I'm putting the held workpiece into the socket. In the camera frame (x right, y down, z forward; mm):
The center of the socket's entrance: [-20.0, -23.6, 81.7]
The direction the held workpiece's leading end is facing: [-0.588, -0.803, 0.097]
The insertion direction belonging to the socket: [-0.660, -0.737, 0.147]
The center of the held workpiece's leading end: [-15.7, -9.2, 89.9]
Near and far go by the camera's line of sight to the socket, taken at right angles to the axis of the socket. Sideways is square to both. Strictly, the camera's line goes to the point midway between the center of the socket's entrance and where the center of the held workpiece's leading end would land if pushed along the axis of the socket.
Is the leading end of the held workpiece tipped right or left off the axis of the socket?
Right

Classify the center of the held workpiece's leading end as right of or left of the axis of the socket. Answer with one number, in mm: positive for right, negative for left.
-6

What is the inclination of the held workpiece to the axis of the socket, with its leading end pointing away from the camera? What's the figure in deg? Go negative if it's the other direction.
-3

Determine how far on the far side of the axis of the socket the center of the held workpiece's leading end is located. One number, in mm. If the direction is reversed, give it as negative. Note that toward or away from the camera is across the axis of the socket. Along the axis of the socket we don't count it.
10
